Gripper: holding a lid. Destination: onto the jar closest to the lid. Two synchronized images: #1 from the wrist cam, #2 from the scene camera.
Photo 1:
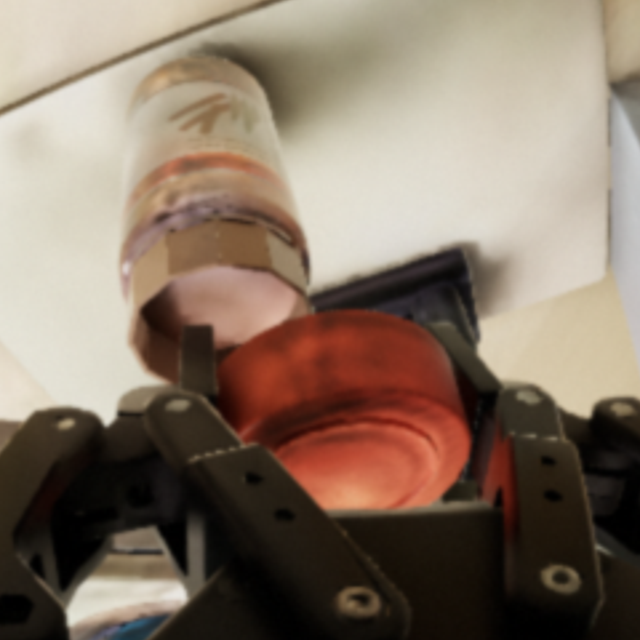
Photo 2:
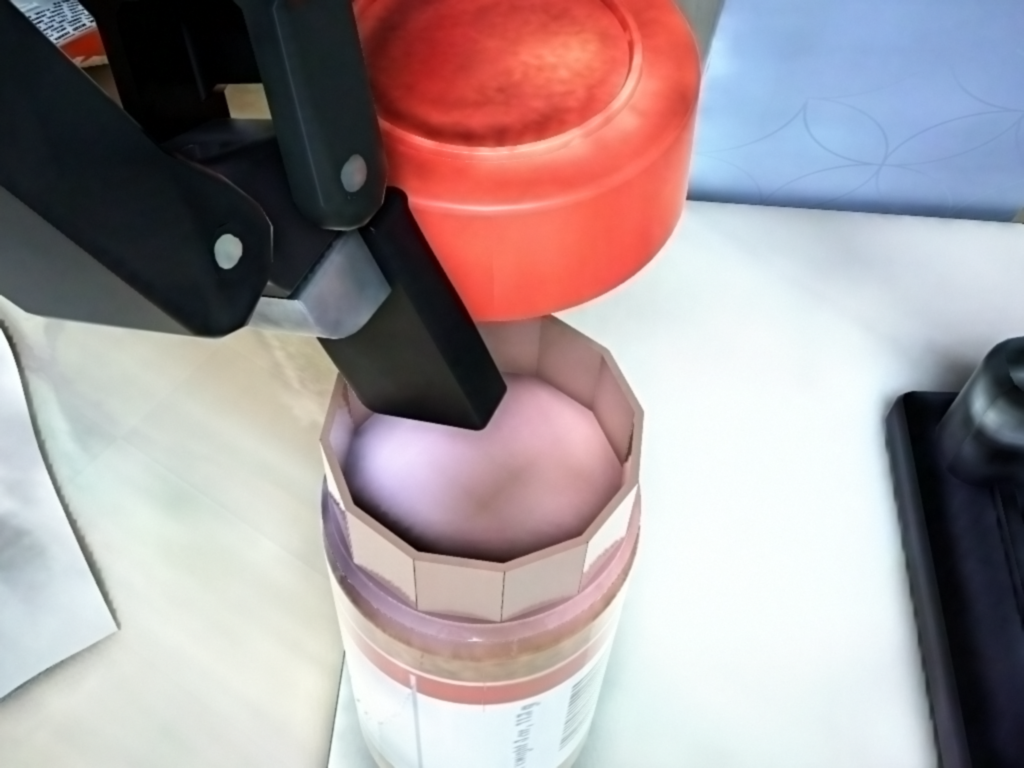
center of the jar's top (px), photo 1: (222, 335)
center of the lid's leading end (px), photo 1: (329, 401)
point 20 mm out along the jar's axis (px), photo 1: (229, 396)
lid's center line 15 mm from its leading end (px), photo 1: (340, 457)
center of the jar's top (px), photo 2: (484, 425)
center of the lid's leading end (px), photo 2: (489, 166)
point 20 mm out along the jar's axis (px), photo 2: (486, 343)
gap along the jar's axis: 30.8 mm
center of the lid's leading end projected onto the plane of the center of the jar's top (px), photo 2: (485, 307)
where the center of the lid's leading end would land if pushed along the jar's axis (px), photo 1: (306, 303)

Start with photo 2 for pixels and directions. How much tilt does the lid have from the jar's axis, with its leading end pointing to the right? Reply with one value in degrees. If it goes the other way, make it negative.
+2

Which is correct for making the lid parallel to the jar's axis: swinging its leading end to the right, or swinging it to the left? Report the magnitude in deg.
2 deg left

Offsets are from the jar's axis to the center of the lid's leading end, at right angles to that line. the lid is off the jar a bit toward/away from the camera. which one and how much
away, 23.0 mm

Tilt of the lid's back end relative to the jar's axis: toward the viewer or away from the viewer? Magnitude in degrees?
1 deg toward

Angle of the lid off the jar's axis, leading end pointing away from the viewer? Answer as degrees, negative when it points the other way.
+1
